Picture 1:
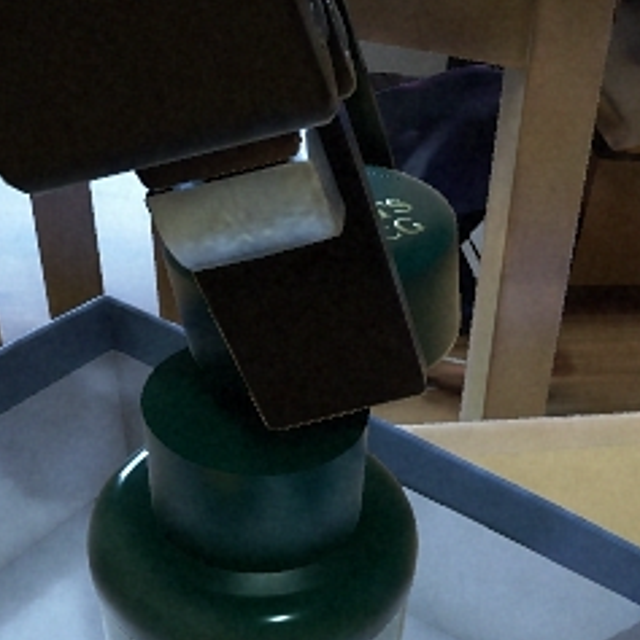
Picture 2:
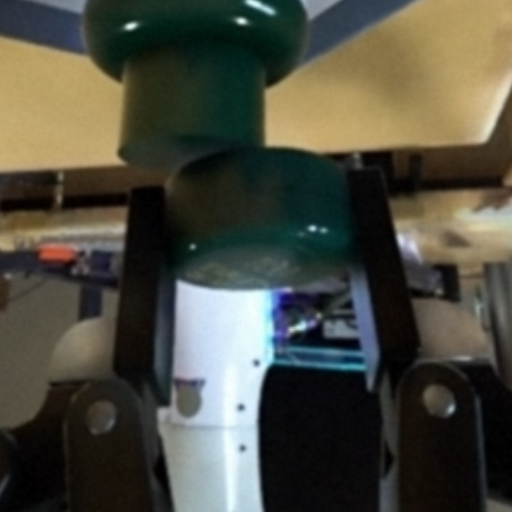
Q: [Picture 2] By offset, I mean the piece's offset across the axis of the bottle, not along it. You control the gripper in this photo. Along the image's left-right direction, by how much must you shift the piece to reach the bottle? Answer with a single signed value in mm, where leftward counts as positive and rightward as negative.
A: +14 mm

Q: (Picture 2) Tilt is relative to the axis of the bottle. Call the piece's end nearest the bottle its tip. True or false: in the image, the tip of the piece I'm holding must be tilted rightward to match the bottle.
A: True

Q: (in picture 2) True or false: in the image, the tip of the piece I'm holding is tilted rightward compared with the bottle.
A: False

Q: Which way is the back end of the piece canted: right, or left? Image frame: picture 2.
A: It's canted right.

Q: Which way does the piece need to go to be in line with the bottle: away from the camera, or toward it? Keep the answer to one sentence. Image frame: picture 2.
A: It needs to go toward the camera.

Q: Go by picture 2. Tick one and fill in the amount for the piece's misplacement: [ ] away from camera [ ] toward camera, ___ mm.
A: Away from camera, 8 mm

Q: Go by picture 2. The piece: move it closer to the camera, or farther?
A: Closer

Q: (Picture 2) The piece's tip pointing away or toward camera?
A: away

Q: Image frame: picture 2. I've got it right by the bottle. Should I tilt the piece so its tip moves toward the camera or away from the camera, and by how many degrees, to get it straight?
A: Tip toward the camera, 10°

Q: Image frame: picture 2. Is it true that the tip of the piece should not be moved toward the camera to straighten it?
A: No
